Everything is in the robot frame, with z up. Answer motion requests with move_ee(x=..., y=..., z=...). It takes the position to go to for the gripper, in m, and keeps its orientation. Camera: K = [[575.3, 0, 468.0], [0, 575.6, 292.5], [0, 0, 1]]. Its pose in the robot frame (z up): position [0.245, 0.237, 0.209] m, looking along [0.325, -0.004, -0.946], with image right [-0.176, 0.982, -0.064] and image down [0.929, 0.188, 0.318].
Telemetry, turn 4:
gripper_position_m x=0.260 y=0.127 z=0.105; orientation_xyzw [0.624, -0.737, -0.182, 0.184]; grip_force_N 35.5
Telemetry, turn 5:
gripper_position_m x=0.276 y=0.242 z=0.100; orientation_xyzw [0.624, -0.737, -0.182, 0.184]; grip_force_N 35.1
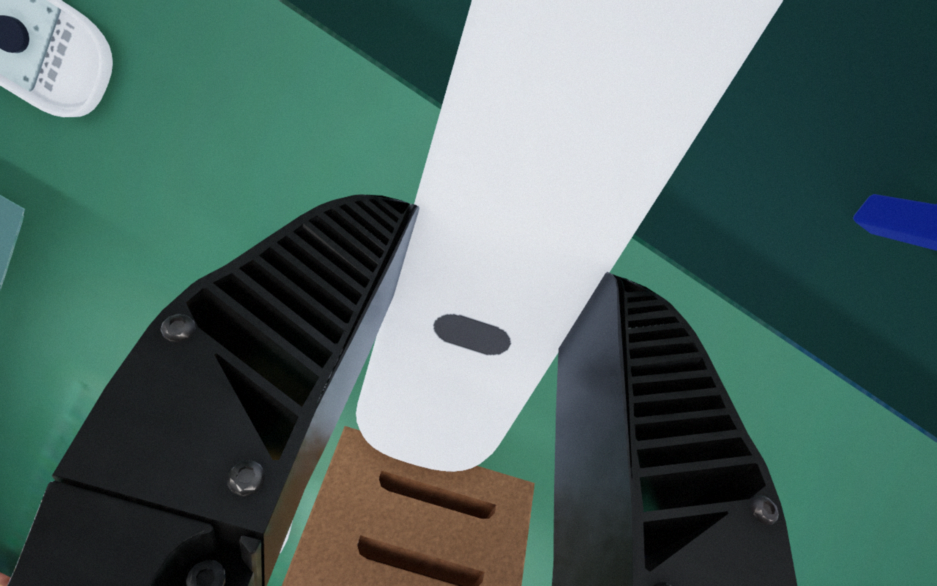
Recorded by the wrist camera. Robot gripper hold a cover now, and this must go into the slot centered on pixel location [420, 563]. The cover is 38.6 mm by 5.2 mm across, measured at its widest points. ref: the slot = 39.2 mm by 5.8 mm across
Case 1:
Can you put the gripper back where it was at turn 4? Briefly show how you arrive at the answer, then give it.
Now at x=0.276 y=0.242 z=0.100
Move by x=-0.016 y=-0.115 z=0.005
x: 0.276 - 0.016 = 0.260
y: 0.242 - 0.115 = 0.127
z: 0.100 + 0.005 = 0.105
Answer: move_ee(x=0.260, y=0.127, z=0.105)
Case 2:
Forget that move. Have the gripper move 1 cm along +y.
move_ee(x=0.276, y=0.252, z=0.100)
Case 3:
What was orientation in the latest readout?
[0.624, -0.737, -0.182, 0.184]
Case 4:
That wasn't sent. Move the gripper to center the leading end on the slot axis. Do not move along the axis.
move_ee(x=0.286, y=0.252, z=0.116)
